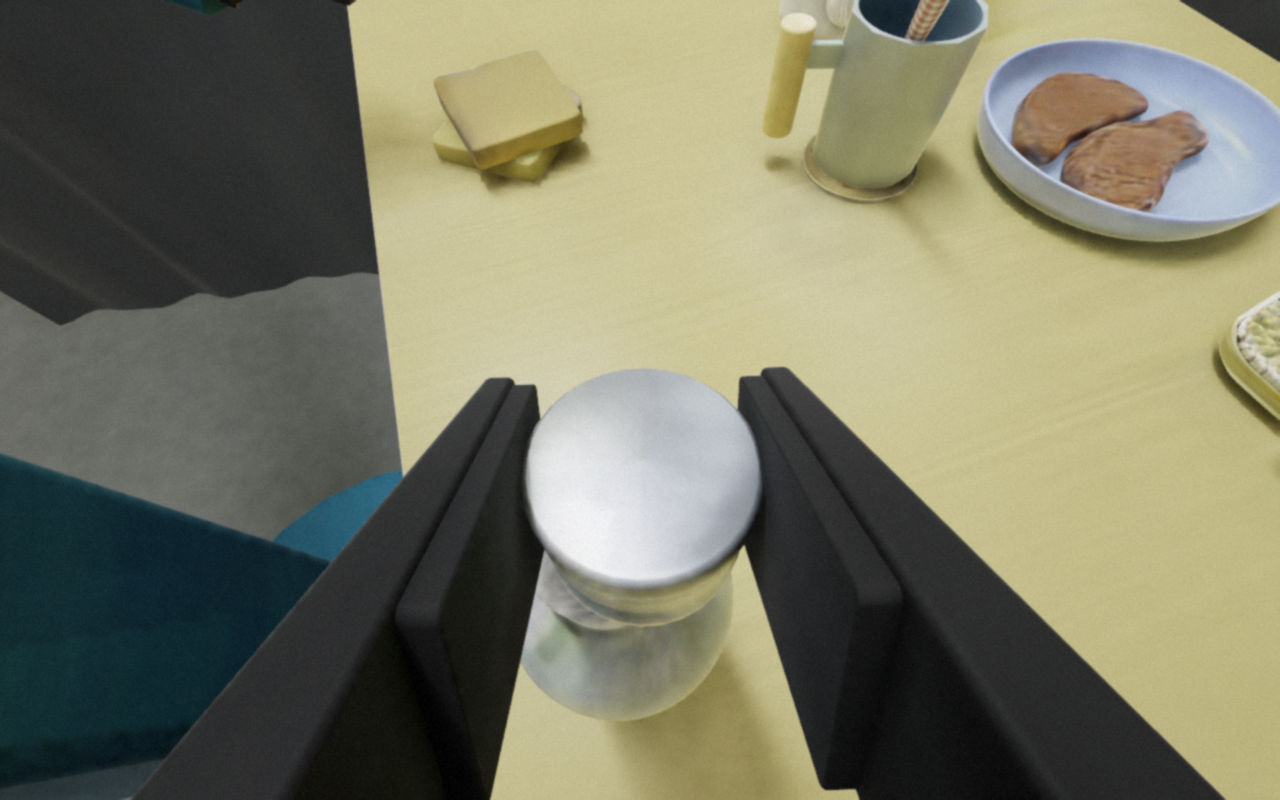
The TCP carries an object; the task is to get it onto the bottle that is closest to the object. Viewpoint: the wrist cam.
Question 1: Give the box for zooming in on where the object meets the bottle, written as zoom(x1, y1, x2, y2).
zoom(400, 320, 880, 800)
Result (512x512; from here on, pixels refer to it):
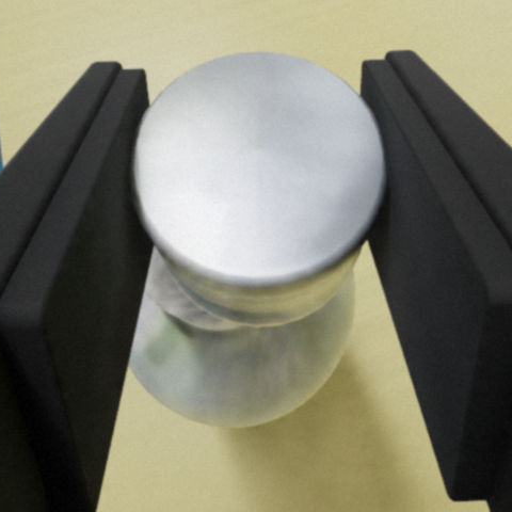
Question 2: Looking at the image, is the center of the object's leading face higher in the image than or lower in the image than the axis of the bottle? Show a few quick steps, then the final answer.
Leading end at (259, 220), bottle at (207, 235)
Gap along the axis ≈ 15.9 mm
Pushed straight on, it lands at (262, 243)
Its miss has a component of 7.8 px down in the image
Scale that way ≈ 5.98 px/mm
Offset = 7.8 / 5.98 = 1.3 mm
Final answer: Lower
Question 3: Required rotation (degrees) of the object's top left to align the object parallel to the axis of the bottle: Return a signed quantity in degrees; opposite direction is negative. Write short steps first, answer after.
Leading end at (259, 220)
20 mm back along its center line: (258, 159)
If it were straight, that would be at (254, 176)
The difference has a component of 3.9 px right
At about 8.9 px/mm, that's 3.9 / 8.9 = 0.4 mm
Its top leans asin(0.4 / 20) = 1° that way, so its leading end points left
Final answer: 1
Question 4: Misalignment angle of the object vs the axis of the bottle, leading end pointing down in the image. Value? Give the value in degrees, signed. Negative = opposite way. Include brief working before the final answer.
Leading end at (259, 220)
20 mm back along its center line: (258, 159)
If it were straight, that would be at (254, 176)
The difference has a component of 17.2 px up in the image
At about 8.51 px/mm, that's 17.2 / 8.51 = 2.0 mm
Its top leans asin(2.0 / 20) = 6° that way, so its leading end points down in the image
Final answer: 6
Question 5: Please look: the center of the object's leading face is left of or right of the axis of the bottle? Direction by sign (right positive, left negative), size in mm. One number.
9.4
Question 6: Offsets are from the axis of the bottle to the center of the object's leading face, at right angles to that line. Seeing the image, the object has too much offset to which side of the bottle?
The right
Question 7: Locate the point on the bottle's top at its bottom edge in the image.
(204, 322)
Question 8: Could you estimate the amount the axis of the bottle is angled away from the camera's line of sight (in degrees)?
14°
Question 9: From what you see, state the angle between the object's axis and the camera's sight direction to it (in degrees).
20°
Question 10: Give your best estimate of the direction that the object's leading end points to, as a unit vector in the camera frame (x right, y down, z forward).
[0.02, 0.55, 0.83]
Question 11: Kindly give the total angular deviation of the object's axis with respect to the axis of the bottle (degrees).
6°
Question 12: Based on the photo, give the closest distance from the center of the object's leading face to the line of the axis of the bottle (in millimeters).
9.5 mm
